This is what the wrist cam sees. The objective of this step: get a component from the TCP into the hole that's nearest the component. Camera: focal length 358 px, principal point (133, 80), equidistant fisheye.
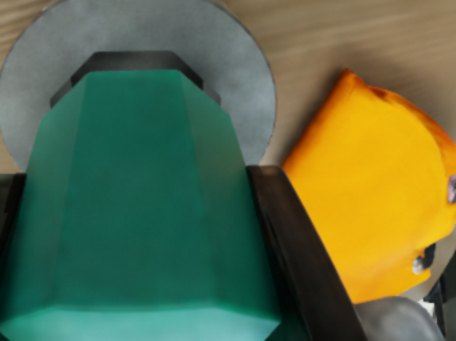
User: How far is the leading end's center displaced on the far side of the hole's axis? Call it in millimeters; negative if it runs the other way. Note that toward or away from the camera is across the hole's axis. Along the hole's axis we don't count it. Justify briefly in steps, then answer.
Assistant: Leading end at (135, 145), hole at (135, 129)
Gap along the axis ≈ 8.4 mm
Pushed straight in, it lands at (136, 123)
Its miss has a component of 6.1 px nearer to the camera
Scale that way ≈ 3.74 px/mm
Offset = 6.1 / 3.74 = 1.6 mm
Final answer: -1.6

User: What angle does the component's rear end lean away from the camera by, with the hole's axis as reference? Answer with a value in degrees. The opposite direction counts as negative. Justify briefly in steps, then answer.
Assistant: If it were straight, the component would be seen about 36° from end-on
It's seen about 44° from end-on
Its rear end leans 44 - 36 = 8° further from the camera, so its leading end points nearer to the camera
Final answer: 8

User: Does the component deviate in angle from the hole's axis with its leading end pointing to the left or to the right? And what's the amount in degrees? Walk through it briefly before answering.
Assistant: Leading end at (135, 145)
30 mm back along its center line: (137, 284)
If it were straight, that would be at (132, 270)
The difference has a component of 6.2 px to the right
At about 7.04 px/mm, that's 6.2 / 7.04 = 0.9 mm
Its rear end leans asin(0.9 / 30) = 2° that way, so its leading end points to the left
Final answer: Left, 2°

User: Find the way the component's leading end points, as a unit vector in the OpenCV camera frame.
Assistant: [0.00, -0.56, 0.83]
